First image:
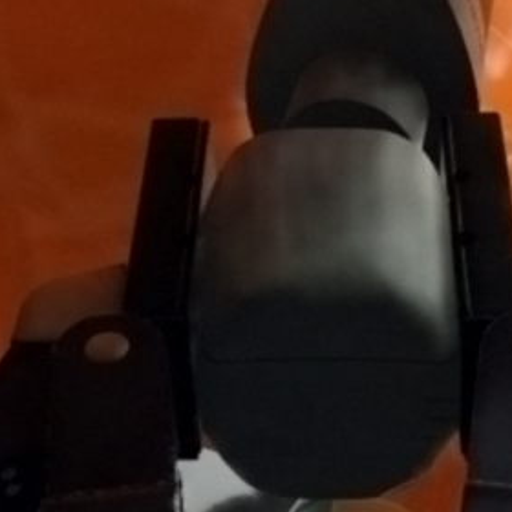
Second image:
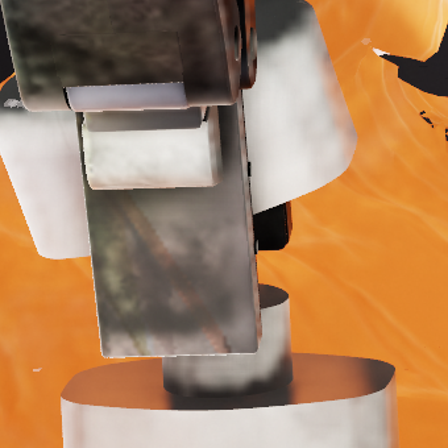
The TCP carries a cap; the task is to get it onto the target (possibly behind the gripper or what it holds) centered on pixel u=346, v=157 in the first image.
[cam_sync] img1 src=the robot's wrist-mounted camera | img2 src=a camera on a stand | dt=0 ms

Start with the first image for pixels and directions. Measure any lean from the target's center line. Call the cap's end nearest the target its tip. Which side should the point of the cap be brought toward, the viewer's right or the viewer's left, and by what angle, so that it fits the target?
The viewer's right, 13°

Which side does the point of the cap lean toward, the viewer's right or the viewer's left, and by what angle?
The viewer's left, 13°

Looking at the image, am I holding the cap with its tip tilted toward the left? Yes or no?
Yes

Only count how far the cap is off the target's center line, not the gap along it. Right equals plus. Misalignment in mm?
1 mm

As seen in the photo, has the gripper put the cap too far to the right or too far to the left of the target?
It has put it too far to the right.

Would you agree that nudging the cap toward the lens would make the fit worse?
No

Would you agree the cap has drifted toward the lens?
No

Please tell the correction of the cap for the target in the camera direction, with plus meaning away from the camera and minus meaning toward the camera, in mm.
-3 mm

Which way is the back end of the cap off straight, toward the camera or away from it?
Away from the camera, by 12°.
